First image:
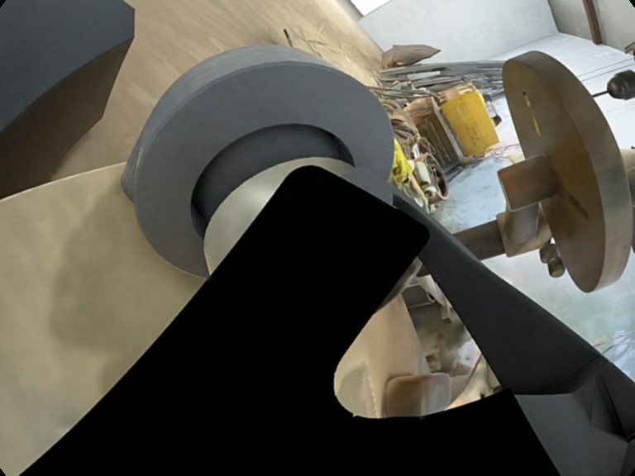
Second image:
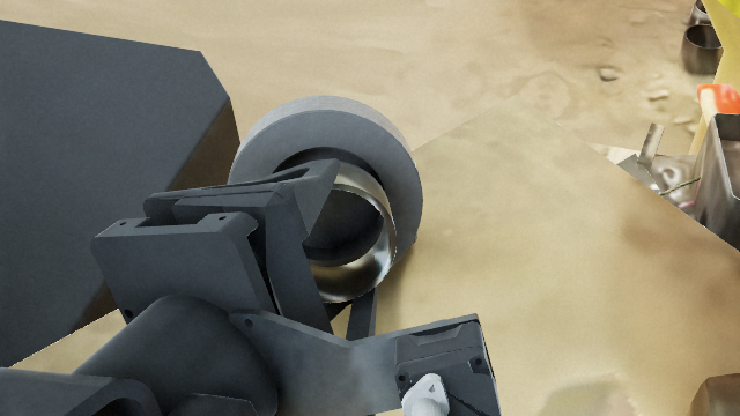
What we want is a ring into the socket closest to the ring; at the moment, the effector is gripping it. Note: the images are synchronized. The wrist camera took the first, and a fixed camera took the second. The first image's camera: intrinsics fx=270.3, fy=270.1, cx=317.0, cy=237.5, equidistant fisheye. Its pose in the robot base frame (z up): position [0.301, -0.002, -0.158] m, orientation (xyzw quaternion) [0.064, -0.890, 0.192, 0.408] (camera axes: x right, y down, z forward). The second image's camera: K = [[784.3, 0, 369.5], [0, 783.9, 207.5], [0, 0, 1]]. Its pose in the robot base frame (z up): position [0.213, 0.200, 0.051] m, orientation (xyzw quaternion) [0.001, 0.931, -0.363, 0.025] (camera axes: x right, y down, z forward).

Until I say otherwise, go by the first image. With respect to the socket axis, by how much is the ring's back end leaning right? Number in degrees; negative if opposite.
2

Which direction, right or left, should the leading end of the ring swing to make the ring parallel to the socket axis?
Right

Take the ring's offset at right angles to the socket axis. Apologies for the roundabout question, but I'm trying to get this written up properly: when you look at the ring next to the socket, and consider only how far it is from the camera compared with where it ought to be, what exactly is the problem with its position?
It's too far from the camera
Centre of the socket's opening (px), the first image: (278, 202)
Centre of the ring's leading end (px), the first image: (292, 232)
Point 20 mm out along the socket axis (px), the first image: (300, 248)
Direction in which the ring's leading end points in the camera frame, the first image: [-0.43, -0.73, 0.53]
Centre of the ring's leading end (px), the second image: (329, 218)
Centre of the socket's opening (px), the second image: (324, 205)
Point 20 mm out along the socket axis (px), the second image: (324, 223)
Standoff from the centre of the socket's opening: 11.7 mm
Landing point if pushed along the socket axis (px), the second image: (329, 208)
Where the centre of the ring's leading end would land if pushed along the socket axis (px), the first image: (280, 207)
